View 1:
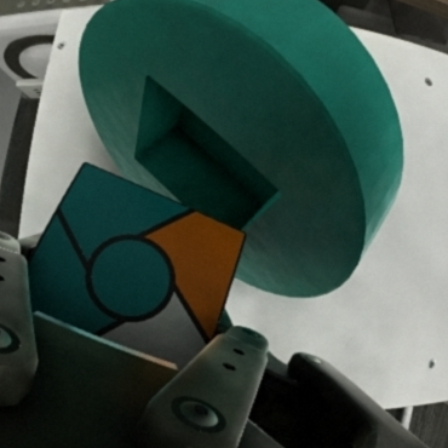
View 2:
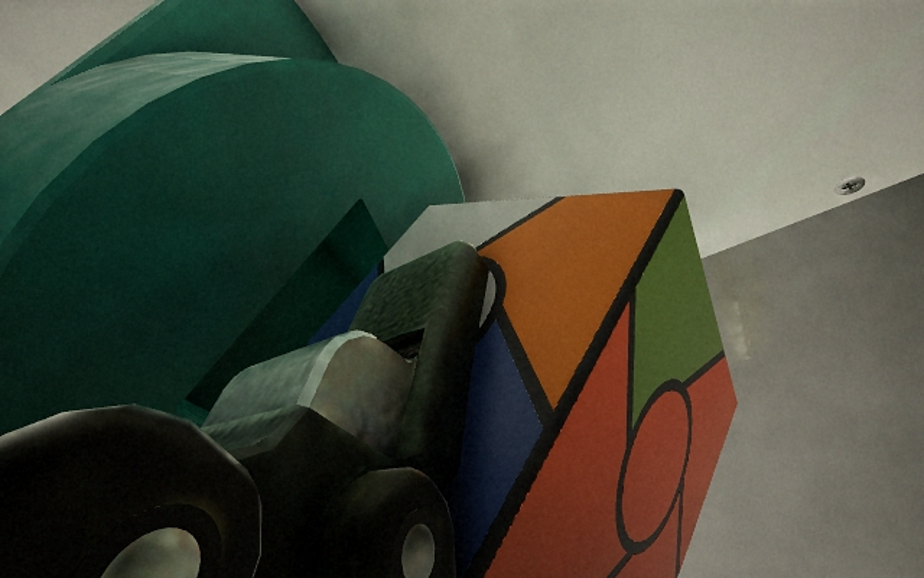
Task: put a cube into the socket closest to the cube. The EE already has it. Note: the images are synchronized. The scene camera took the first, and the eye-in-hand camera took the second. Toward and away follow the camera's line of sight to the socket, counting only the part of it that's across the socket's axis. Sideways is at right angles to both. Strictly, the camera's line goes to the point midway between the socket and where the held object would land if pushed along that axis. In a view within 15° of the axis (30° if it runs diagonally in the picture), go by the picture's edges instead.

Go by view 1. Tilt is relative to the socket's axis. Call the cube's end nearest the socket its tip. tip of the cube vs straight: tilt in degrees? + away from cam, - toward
+9°
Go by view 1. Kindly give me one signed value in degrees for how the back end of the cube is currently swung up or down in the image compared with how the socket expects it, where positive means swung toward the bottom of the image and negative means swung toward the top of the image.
+21°
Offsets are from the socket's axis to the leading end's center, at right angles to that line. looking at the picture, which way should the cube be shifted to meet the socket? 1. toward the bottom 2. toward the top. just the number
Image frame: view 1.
2
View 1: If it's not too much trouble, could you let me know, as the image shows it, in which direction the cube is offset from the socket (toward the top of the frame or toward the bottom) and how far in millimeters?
Toward the bottom of the frame, 5.9 mm
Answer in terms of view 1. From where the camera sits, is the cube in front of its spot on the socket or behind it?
behind
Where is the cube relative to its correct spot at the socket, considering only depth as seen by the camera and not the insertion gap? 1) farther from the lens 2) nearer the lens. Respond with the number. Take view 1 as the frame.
1
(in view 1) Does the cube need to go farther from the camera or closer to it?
Closer to the camera, by 3.2 mm.
